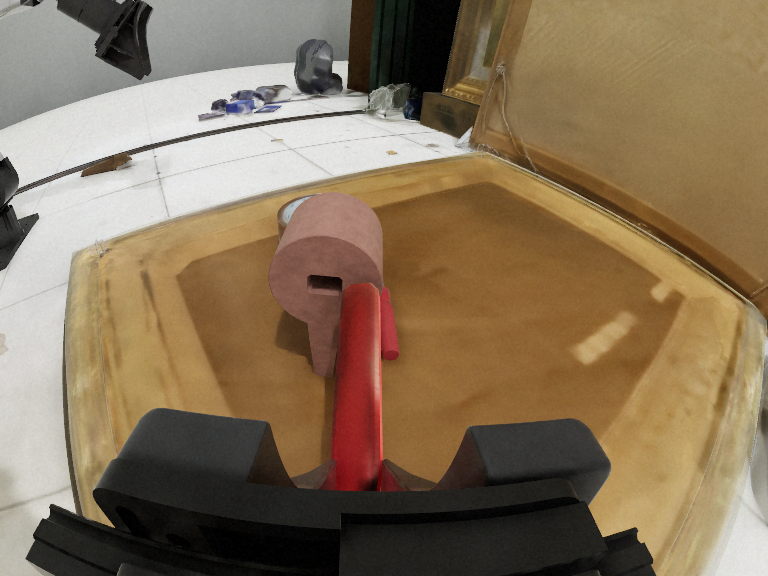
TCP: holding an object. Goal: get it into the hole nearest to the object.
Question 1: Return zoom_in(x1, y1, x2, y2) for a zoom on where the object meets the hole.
zoom_in(260, 220, 470, 430)
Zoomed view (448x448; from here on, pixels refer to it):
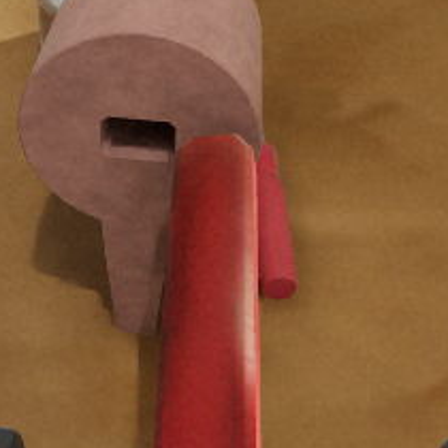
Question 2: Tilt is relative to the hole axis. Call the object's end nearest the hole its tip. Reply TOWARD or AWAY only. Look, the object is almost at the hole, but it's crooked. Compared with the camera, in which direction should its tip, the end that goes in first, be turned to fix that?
AWAY
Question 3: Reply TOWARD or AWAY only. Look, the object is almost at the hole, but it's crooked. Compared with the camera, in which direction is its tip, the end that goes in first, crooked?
TOWARD
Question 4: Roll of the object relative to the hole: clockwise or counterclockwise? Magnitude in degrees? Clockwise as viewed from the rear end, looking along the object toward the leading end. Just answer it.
12° counterclockwise
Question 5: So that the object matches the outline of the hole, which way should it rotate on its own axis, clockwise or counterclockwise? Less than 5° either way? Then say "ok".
clockwise
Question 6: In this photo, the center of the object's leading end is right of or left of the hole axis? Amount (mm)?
22 mm right
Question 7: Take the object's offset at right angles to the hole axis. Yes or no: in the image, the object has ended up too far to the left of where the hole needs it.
No
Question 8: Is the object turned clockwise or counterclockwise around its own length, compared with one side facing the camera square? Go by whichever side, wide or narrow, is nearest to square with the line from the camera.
counterclockwise
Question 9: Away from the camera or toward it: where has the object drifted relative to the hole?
Toward it
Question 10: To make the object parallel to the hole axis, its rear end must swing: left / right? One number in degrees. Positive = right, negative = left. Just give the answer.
-1
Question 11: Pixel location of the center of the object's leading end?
(216, 148)
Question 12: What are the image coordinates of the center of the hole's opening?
(137, 139)
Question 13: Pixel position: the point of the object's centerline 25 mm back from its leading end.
(213, 219)
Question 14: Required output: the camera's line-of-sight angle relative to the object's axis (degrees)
45
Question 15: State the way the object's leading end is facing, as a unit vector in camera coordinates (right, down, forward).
[-0.01, -0.70, 0.71]
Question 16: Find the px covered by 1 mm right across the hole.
3.5
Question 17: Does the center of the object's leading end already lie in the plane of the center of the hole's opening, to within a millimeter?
no
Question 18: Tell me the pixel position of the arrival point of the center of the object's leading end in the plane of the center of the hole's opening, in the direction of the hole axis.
(218, 127)
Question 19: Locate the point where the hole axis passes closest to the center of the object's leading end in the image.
(133, 161)
